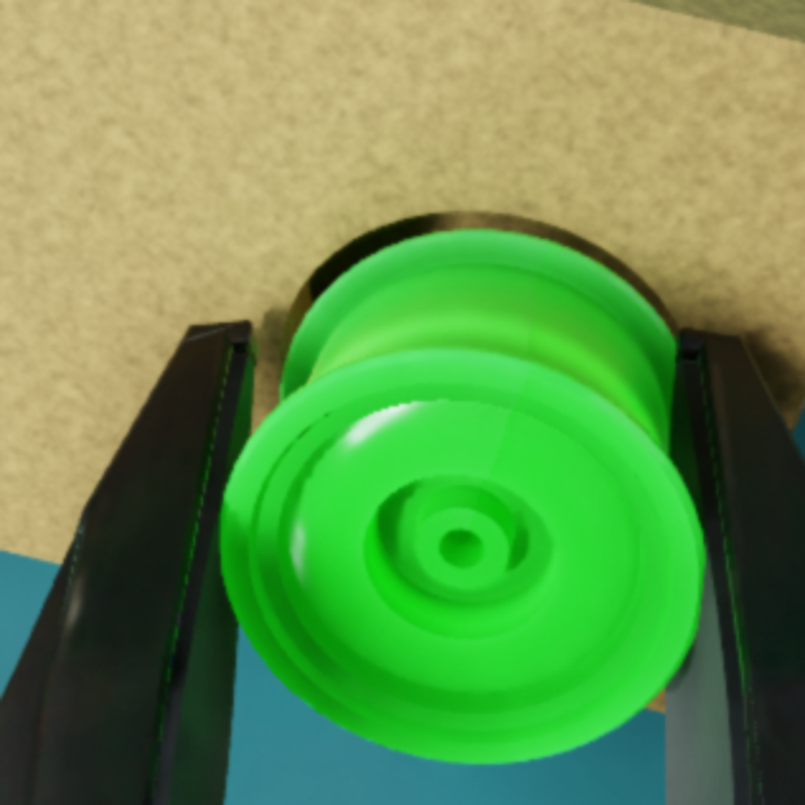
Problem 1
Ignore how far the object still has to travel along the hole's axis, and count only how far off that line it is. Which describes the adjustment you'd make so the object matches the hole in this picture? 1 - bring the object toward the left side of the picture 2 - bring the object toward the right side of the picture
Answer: 1
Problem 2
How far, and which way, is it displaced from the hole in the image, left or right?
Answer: 0.7 mm right
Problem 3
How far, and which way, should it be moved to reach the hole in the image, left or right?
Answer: 0.7 mm left
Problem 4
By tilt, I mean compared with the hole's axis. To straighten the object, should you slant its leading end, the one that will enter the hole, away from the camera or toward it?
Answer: toward
